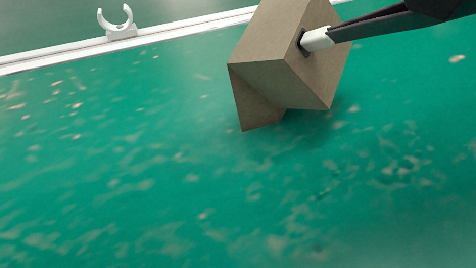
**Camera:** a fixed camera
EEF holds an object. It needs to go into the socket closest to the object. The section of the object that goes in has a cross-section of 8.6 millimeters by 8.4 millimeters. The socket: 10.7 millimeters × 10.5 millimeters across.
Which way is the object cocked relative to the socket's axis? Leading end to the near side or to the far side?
Far side

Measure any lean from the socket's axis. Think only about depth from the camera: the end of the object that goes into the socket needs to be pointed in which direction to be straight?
Toward the camera

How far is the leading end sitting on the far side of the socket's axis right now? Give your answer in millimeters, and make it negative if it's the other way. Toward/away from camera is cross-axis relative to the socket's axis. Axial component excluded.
0

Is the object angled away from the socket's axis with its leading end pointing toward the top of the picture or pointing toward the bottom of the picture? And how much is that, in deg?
6° down

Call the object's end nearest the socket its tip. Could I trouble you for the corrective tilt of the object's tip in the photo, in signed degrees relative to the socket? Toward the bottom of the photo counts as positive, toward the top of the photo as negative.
-6°

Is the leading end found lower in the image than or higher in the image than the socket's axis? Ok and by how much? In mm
0 mm
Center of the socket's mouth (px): (304, 43)
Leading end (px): (306, 42)
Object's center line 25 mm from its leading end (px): (341, 33)
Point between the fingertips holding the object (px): (432, 8)
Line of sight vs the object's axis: 42°
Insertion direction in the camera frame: [-0.79, 0.00, 0.61]

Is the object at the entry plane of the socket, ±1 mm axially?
Yes
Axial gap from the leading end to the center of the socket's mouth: 1 mm
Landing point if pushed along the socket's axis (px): (305, 42)
